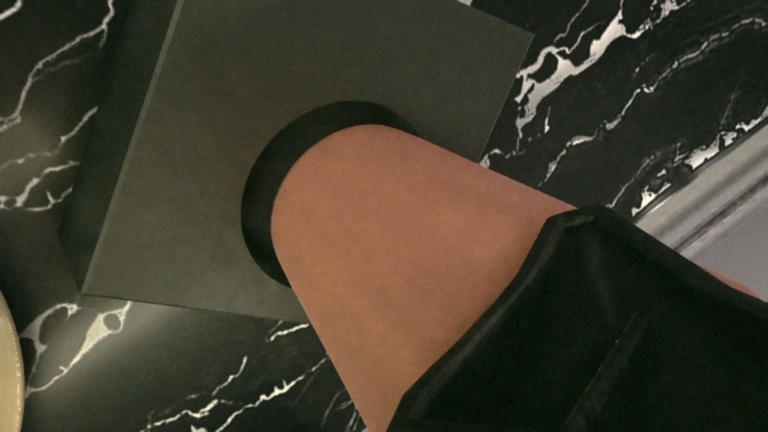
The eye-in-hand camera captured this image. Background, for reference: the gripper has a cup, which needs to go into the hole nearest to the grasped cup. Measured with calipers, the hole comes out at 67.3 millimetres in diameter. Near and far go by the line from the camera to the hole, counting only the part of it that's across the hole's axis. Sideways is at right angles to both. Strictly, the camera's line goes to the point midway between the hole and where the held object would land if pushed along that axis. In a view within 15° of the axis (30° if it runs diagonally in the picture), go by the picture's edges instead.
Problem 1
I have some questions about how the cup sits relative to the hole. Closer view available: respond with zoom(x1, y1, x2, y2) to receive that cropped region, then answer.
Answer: zoom(210, 70, 570, 430)
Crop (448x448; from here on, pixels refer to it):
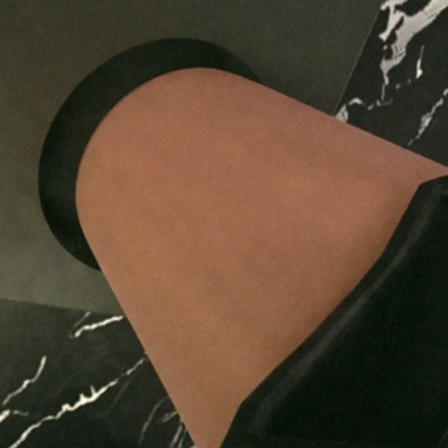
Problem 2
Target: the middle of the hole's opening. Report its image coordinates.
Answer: (162, 162)
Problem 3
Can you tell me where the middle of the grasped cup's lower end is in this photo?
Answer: (181, 174)
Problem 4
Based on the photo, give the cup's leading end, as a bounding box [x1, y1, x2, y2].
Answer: [74, 66, 280, 274]
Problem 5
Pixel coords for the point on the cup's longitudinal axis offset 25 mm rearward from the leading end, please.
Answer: (226, 216)
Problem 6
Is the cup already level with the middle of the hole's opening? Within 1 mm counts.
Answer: yes
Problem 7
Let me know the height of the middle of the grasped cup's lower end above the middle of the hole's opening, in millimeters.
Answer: 0.7
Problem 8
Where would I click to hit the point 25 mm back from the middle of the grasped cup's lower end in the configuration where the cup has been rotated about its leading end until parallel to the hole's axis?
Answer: (226, 216)
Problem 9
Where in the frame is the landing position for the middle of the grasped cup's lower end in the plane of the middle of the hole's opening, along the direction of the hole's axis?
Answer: (180, 173)
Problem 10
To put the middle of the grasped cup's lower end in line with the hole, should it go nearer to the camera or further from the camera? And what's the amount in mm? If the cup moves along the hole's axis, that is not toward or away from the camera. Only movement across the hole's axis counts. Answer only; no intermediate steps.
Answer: 6.9 mm nearer
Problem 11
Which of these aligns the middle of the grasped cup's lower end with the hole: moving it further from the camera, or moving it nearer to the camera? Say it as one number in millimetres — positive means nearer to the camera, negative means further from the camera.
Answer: 6.9
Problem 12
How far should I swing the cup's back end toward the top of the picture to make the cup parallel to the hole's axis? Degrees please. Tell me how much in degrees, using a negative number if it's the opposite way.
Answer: 0
